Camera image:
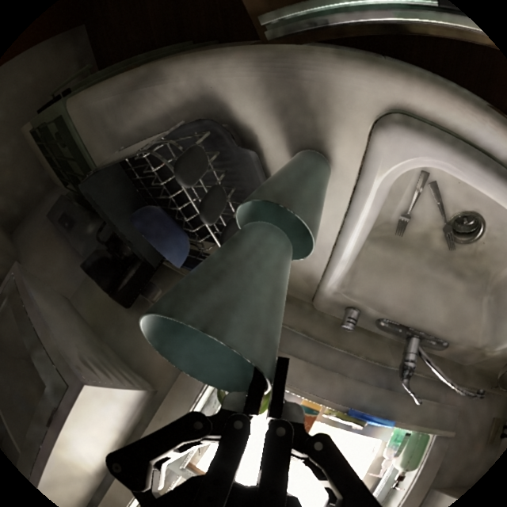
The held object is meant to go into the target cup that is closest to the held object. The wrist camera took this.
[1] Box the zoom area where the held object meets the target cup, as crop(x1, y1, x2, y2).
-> crop(140, 180, 380, 420)
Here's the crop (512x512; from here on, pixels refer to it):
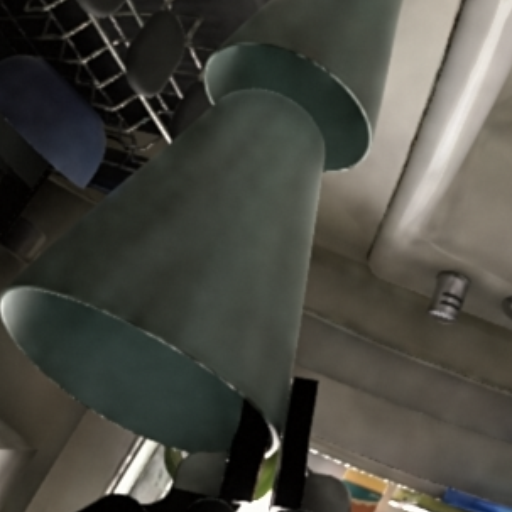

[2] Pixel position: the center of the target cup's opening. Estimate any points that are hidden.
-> (284, 113)

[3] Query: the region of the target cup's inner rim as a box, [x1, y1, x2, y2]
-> [206, 43, 368, 170]

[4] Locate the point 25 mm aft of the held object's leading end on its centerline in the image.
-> (246, 174)

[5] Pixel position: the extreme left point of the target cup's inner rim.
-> (207, 68)

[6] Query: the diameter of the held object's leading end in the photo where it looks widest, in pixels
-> 120

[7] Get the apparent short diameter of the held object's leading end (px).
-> 95

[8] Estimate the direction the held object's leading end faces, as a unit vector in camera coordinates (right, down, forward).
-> [0.34, -0.56, 0.75]

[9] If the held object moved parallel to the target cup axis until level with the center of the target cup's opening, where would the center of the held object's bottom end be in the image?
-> (282, 111)

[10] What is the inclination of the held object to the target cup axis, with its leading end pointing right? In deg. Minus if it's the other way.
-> -1.2

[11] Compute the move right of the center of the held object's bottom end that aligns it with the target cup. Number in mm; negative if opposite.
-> 1.2

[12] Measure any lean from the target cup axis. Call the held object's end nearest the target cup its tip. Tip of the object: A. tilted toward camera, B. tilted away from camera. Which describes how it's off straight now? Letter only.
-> B

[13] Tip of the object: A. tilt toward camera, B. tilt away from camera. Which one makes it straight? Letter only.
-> A
